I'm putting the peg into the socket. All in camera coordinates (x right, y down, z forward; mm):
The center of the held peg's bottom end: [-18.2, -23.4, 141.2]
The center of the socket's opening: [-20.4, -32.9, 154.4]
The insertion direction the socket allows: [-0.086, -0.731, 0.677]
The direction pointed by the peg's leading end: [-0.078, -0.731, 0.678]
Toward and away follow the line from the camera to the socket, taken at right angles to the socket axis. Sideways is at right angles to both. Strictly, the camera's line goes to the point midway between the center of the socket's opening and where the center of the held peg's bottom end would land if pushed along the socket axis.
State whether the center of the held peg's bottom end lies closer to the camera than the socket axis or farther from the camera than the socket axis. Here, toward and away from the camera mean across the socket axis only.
Closer

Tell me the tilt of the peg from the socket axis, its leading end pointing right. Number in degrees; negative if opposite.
0

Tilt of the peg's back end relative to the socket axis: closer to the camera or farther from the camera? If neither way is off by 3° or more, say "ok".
ok

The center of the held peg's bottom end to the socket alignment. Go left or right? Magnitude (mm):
0.5 mm left
